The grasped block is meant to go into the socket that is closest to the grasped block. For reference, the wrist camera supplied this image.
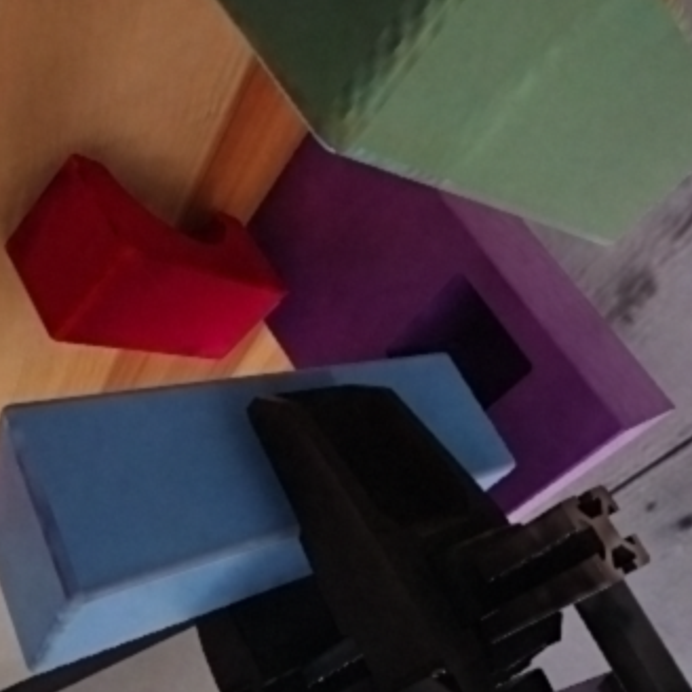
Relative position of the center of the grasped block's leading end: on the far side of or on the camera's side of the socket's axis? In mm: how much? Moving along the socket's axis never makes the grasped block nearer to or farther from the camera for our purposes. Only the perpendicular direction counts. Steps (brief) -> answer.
Leading end at (442, 442), socket at (453, 358)
Gap along the axis ≈ 19.6 mm
Pushed straight in, it lands at (485, 429)
Its miss has a component of 16.1 px towards the camera
Scale that way ≈ 3.62 px/mm
Offset = 16.1 / 3.62 = 4.4 mm
=> 4.4 mm to the camera's side

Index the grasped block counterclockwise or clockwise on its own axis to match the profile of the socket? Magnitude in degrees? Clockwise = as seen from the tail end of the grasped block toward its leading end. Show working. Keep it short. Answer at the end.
Across its leading end, its midline runs from (410, 389) to (476, 499)
Matched to the socket, that would run from (410, 389) to (477, 498)
So it's rolled about 1° clockwise
=> 1 deg counterclockwise

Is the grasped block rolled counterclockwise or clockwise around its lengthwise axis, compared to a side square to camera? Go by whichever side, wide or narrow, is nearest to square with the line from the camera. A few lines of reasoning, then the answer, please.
Across its leading end, its midline runs from (410, 389) to (476, 499)
Square to the camera, that would run from (426, 378) to (458, 506)
So it's rolled about 22° counterclockwise
=> counterclockwise

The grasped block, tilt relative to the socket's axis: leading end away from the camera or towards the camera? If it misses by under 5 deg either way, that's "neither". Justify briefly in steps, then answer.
If it were straight, the grasped block would be seen about 33° from end-on
It's seen about 42° from end-on
Its tail end leans 42 - 33 = 9° away from the camera, so its leading end points towards the camera
=> towards
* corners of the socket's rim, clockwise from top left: (459, 269), (535, 367), (447, 443), (383, 350)
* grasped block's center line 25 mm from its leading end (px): (358, 463)
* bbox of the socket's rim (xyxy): [383, 269, 535, 443]
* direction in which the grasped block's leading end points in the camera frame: [0.74, -0.15, 0.66]
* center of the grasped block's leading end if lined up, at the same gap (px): (408, 364)
